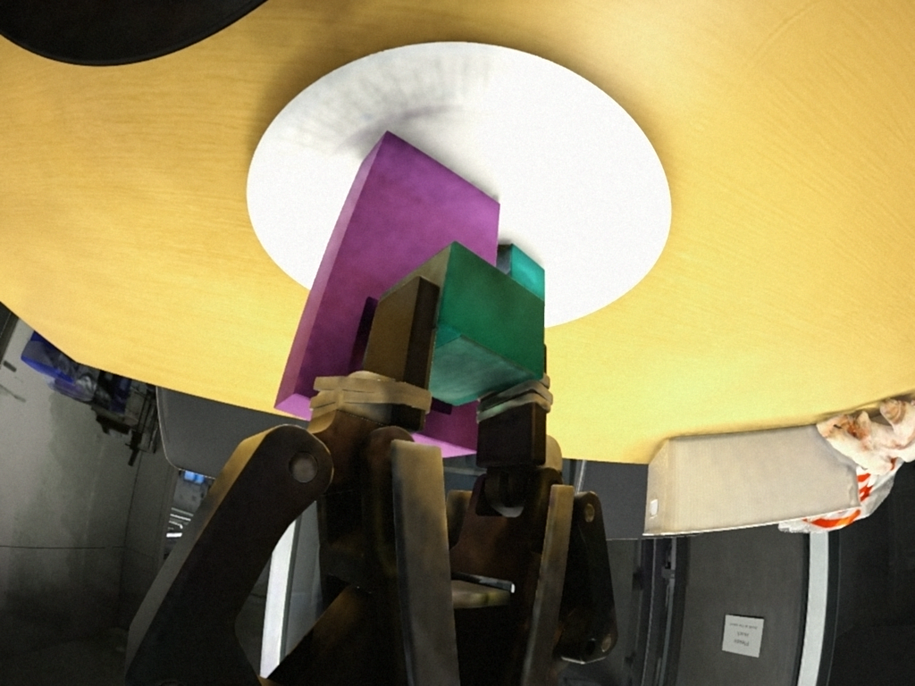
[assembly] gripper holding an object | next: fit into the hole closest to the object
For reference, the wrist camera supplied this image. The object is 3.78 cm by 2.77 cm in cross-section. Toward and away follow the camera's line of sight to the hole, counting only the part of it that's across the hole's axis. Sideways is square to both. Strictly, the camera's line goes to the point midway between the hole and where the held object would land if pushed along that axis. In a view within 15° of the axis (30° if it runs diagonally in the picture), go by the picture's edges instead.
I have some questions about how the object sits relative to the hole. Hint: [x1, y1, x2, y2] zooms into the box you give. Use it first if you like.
[250, 250, 510, 510]
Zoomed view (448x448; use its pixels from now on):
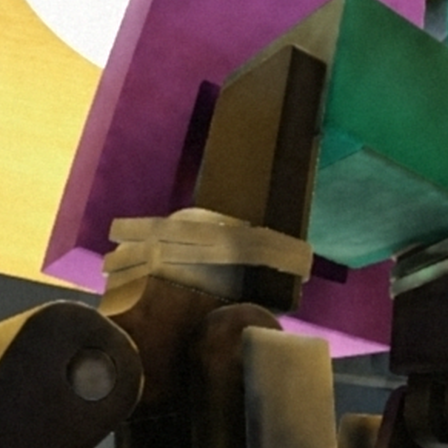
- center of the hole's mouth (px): (273, 185)
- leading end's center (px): (288, 177)
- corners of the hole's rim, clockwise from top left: (200, 77), (364, 154), (346, 289), (162, 224)
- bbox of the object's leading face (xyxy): [188, 75, 370, 274]
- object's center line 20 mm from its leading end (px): (354, 144)
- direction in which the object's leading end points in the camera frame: [-0.64, 0.30, 0.71]
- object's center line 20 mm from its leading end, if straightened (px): (351, 145)
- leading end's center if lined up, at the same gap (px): (290, 177)
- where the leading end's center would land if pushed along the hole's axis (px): (272, 185)
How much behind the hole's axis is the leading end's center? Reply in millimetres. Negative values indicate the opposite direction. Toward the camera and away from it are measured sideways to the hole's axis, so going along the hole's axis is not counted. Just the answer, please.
-0.3
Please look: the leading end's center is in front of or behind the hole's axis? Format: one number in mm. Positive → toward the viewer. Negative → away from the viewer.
+0.3
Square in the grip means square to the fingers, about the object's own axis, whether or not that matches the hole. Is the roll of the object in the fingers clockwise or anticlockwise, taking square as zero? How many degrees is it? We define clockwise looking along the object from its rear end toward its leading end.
3° clockwise
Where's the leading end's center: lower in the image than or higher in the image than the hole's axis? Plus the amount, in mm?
0.2 mm higher
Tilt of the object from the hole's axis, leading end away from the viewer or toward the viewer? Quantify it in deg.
3° toward
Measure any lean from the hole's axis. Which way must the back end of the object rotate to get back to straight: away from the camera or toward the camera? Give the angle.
Toward the camera, 3°
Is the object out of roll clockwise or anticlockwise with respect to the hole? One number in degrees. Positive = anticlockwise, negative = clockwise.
-1
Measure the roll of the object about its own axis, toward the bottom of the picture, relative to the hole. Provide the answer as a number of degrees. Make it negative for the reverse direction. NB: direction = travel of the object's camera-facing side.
-1
